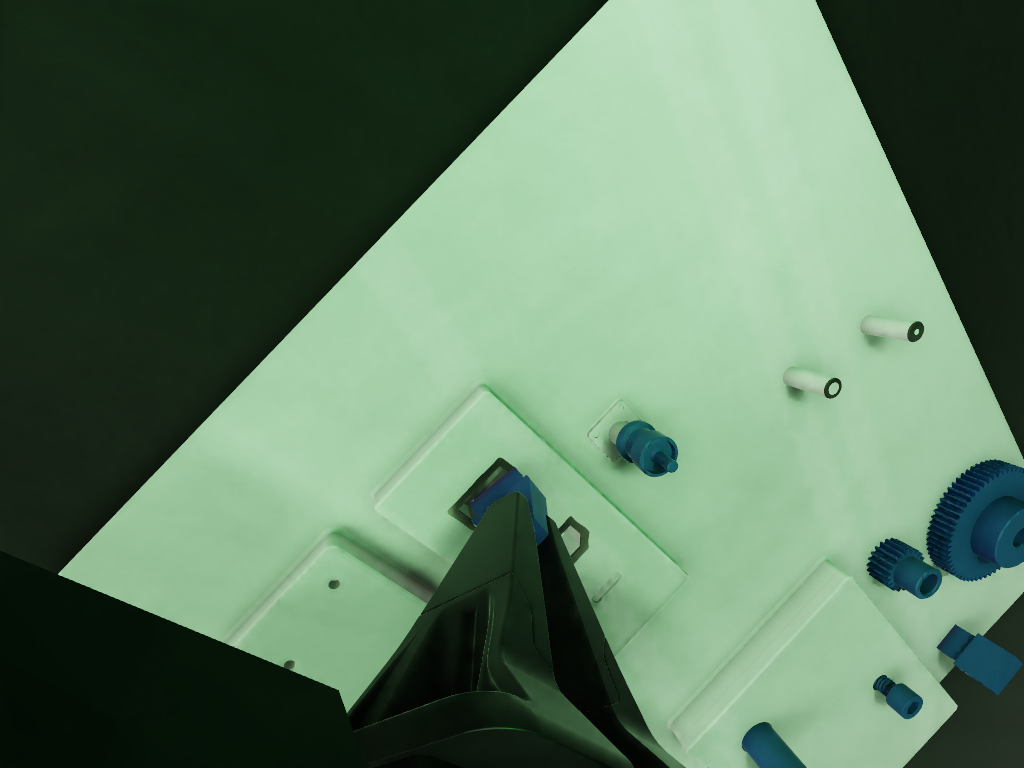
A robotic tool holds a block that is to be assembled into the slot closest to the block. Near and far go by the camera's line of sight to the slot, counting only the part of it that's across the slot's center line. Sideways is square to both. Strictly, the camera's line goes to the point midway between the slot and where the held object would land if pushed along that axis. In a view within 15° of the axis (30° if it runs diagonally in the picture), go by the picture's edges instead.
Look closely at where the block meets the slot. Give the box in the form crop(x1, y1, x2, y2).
crop(420, 410, 550, 540)
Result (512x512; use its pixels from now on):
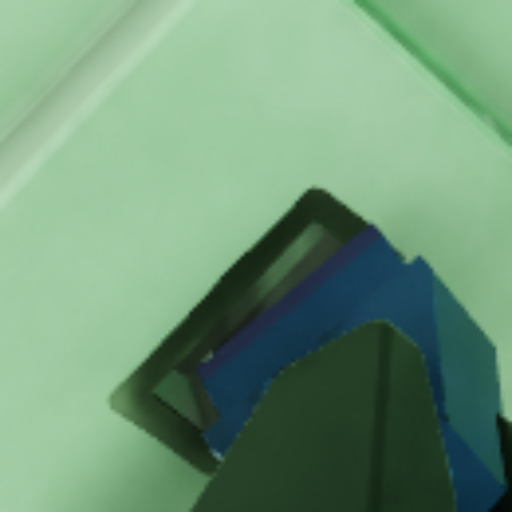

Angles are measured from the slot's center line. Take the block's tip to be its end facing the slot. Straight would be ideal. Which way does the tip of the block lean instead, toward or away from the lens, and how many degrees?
Toward the lens, 4°

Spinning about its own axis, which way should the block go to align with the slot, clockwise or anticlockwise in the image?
It should go anticlockwise.

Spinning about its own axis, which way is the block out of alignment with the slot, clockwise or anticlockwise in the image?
It's out clockwise.

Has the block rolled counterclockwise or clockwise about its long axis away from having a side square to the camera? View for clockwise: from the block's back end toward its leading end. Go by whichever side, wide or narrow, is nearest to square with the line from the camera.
counterclockwise

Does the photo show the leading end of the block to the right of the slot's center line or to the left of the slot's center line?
right

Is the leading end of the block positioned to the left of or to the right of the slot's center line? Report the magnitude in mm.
right, 3.5 mm
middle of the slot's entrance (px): [263, 332]
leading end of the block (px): [306, 320]
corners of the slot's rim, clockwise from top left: [314, 218], [376, 271], [213, 443], [148, 394]
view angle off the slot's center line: 31 degrees
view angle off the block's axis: 35 degrees
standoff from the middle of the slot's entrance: 1.8 mm
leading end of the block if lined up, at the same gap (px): [268, 342]
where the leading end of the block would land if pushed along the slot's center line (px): [301, 309]
